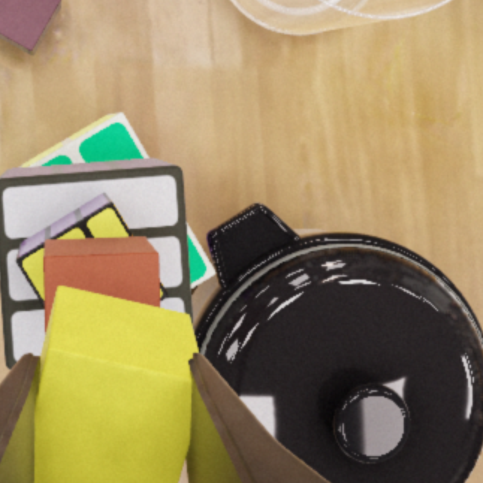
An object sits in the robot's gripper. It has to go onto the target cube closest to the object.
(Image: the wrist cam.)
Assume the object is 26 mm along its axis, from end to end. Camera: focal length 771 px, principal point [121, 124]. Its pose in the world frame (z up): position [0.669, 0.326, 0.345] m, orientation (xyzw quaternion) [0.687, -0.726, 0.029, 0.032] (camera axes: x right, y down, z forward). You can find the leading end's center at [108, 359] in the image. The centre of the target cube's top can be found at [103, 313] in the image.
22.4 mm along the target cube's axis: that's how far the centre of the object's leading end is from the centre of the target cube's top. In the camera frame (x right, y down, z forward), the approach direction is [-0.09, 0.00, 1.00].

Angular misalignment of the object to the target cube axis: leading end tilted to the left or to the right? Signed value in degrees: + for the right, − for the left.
4

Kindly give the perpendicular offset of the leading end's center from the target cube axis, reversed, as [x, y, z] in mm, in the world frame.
[3.4, -0.6, 0.0]
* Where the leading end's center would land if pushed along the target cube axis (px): [101, 328]

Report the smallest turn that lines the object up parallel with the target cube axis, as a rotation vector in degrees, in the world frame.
[4, 11, 0]

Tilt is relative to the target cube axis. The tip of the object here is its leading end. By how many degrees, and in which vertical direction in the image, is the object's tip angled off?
11° up

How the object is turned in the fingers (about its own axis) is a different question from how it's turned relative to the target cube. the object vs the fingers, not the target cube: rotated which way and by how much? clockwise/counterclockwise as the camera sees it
clockwise, 13°
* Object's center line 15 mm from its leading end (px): [108, 402]

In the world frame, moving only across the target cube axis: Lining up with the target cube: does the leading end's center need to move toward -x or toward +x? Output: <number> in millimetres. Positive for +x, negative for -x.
3.4

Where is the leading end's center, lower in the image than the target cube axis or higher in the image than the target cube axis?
Lower

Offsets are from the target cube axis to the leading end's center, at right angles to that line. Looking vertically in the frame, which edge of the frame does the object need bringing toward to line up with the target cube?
The top edge

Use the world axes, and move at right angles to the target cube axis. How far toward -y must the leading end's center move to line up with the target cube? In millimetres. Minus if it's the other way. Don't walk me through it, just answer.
0.6

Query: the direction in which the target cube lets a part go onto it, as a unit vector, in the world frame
[0.00, 0.00, -1.00]
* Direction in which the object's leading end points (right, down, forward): [-0.02, -0.19, 0.98]
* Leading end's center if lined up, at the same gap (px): [110, 341]
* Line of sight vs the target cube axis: 14 degrees
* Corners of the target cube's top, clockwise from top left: [42, 256], [160, 251], [163, 368], [45, 375]

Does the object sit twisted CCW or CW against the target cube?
It sits twisted 15° CW.
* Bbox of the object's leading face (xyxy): [28, 283, 190, 433]
